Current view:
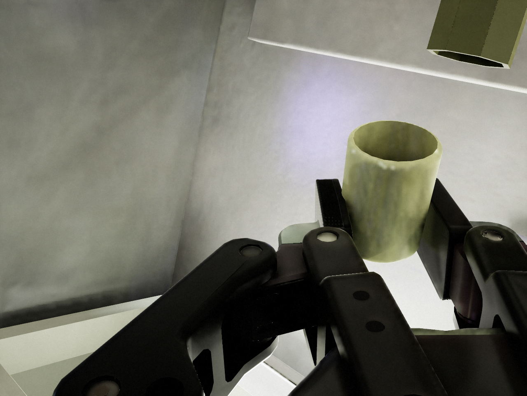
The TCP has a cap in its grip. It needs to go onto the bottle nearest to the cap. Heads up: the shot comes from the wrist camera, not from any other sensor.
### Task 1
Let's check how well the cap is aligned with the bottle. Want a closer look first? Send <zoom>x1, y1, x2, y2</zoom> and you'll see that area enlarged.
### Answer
<zoom>227, 0, 527, 300</zoom>
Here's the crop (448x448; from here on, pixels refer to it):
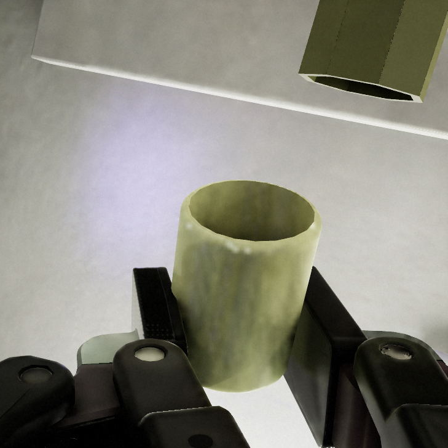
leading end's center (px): [251, 208]
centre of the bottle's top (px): [359, 88]
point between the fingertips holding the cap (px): [218, 308]
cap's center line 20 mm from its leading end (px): [237, 299]
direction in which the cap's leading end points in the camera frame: [-0.02, -0.81, -0.59]
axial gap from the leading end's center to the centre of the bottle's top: 23.7 mm
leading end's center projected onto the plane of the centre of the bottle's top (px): [290, 74]
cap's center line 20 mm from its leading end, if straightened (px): [220, 314]
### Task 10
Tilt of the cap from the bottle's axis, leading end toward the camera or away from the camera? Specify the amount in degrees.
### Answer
toward, 26.1 deg
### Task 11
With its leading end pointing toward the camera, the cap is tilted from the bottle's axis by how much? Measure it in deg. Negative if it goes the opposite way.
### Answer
+26.1
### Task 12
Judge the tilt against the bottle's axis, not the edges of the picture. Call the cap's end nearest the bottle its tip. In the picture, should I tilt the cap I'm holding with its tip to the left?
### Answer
No
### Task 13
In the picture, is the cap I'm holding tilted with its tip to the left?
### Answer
Yes
